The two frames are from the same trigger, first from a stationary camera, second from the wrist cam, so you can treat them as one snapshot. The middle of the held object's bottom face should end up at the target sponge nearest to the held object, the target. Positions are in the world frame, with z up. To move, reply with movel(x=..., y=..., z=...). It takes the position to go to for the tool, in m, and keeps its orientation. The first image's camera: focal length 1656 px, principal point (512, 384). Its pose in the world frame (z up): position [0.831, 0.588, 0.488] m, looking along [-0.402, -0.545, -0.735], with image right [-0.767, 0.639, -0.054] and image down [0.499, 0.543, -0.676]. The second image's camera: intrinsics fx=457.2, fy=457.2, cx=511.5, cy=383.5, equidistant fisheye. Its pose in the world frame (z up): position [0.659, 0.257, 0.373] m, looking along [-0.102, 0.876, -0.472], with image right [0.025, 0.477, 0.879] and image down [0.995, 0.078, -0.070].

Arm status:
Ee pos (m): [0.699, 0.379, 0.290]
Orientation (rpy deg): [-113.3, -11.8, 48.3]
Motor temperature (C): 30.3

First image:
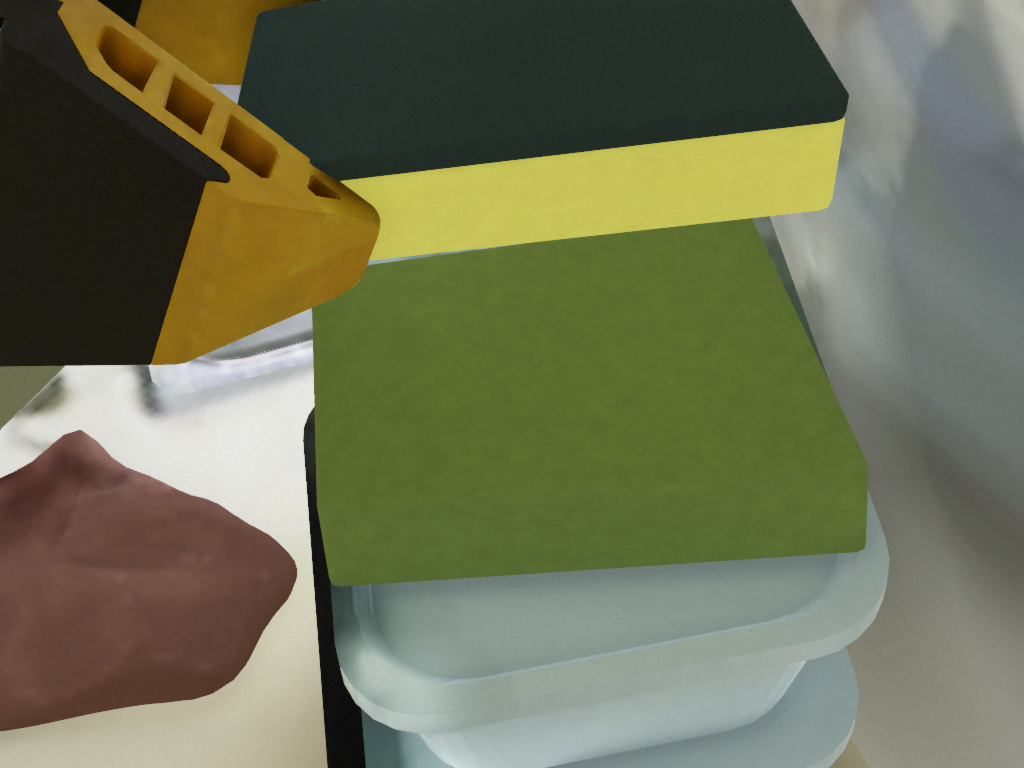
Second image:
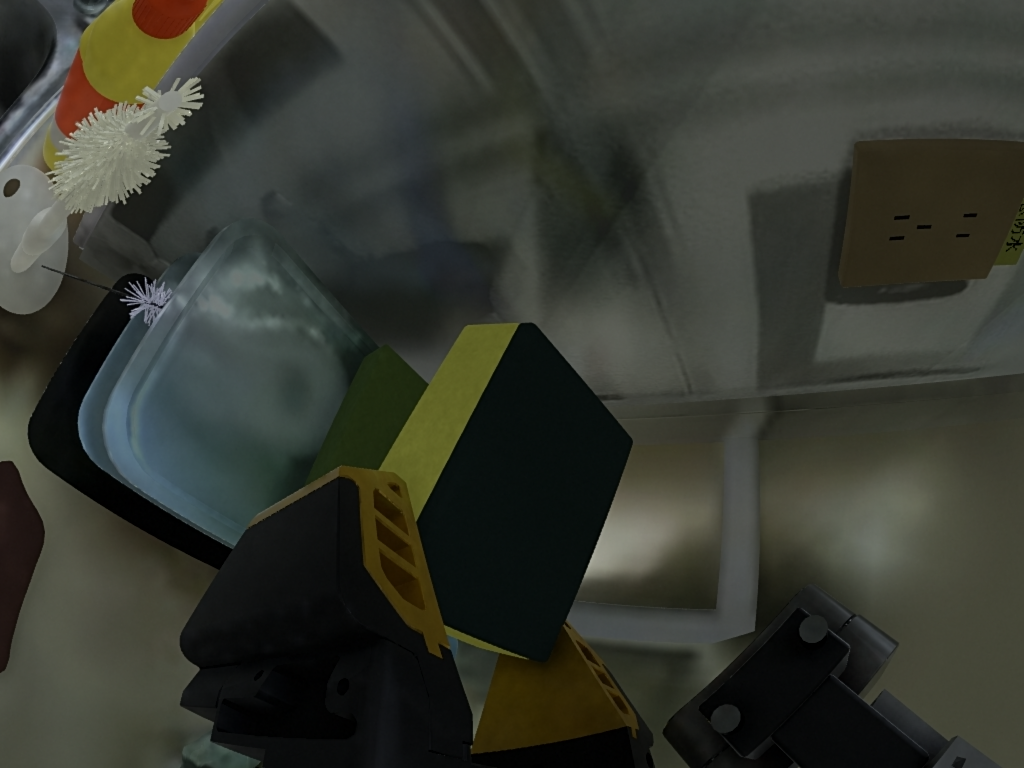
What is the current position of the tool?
[0.699, 0.379, 0.290]
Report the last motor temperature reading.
30.3 C
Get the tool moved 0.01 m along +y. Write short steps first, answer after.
Now at [0.699, 0.379, 0.290]
Move by [0.000, 0.010, 0.000]
x: 0.699 + 0.000 = 0.699
y: 0.379 + 0.010 = 0.389
z: 0.290 + 0.000 = 0.290
Final answer: movel(x=0.699, y=0.389, z=0.290)
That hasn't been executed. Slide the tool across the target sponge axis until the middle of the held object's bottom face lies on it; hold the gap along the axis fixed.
movel(x=0.700, y=0.390, z=0.290)
